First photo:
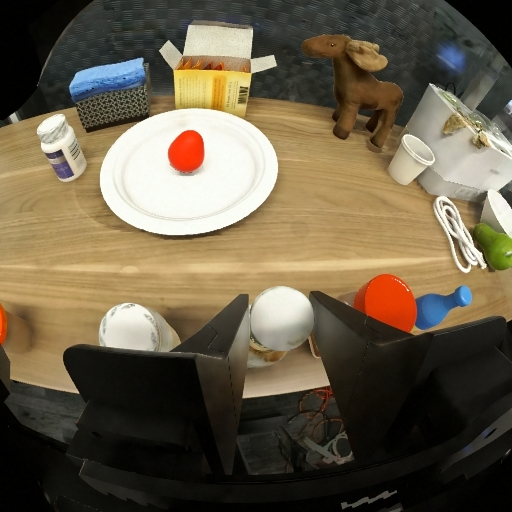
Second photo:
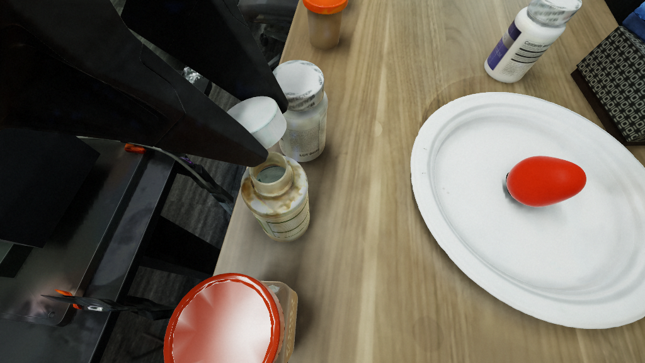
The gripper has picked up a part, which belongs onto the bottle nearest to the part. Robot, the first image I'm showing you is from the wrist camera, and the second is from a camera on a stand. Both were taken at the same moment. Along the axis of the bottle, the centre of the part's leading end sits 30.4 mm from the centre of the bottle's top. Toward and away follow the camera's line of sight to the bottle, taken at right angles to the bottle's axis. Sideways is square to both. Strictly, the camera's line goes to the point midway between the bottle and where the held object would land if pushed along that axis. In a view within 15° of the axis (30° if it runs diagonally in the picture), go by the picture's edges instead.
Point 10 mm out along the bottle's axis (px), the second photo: [265, 157]
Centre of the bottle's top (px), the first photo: [266, 328]
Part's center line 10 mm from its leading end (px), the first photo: [282, 319]
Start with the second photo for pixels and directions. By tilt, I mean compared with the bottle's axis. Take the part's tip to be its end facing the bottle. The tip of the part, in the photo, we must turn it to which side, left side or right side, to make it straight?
left
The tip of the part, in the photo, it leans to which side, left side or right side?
right
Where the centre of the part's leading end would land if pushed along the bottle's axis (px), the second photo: [269, 167]
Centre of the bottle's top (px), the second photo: [268, 167]
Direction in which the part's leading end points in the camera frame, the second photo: [0.25, 0.61, 0.75]
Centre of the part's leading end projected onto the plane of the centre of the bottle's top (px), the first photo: [266, 328]
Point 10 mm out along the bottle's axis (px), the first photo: [270, 325]
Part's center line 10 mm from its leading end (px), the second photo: [248, 116]
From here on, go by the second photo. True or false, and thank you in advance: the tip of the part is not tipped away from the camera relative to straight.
True
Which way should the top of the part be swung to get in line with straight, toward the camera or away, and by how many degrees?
Toward the camera, 18°
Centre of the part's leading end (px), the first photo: [280, 317]
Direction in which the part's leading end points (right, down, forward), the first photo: [0.00, 0.12, 0.99]
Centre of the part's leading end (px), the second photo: [258, 133]
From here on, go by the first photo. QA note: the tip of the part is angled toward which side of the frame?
Right
